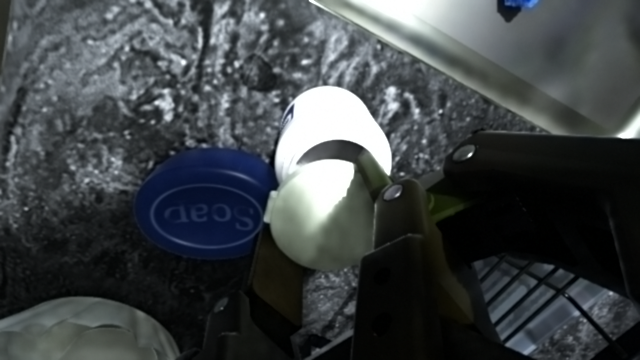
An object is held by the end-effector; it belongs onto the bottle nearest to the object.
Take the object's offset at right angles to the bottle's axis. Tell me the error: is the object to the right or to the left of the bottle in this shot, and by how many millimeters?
To the left, 4.9 millimeters
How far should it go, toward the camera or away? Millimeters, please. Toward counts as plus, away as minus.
+10.1 mm
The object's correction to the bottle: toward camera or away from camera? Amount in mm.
Toward camera, 10.1 mm.
